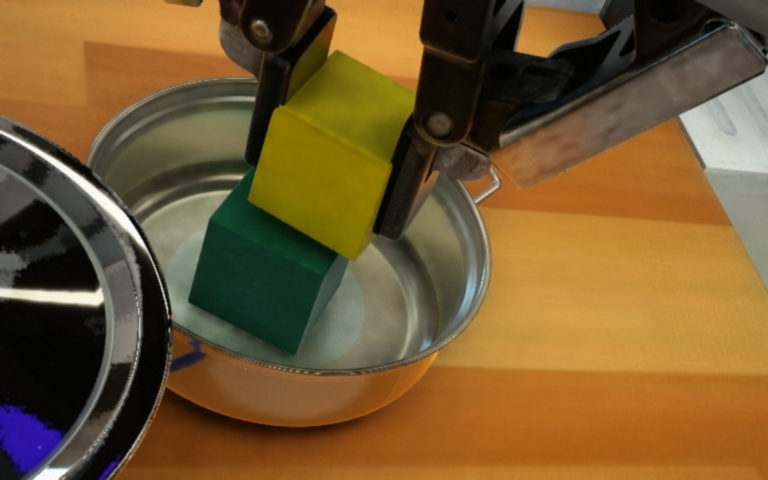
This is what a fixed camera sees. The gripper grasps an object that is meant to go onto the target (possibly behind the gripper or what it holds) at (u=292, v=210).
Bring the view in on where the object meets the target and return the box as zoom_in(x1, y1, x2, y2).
zoom_in(160, 10, 510, 360)
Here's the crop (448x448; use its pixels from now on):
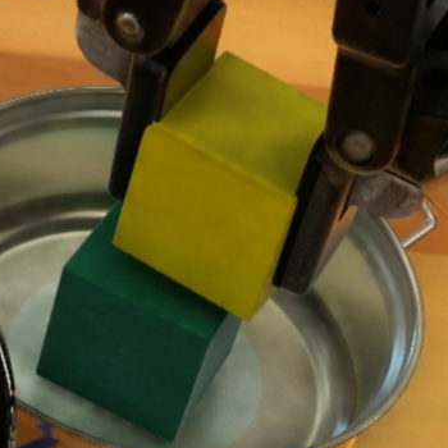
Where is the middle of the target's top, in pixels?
[169, 257]
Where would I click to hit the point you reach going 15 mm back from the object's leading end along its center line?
[237, 184]
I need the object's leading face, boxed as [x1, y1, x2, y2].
[110, 170, 316, 325]
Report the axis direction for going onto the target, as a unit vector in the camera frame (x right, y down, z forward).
[-0.28, 0.69, 0.66]
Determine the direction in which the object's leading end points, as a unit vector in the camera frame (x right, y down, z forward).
[-0.28, 0.70, 0.66]
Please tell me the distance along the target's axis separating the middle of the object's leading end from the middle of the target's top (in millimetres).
3.6 mm
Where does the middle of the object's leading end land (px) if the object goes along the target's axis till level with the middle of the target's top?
[211, 258]
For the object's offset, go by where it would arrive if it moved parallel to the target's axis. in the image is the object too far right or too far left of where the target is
too far right
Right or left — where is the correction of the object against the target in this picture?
Left
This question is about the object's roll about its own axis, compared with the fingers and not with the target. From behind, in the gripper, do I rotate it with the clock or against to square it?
against
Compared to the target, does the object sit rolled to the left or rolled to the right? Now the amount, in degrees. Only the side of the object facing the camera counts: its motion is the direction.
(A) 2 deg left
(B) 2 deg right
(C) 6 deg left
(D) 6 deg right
C
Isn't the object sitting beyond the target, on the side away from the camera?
Yes
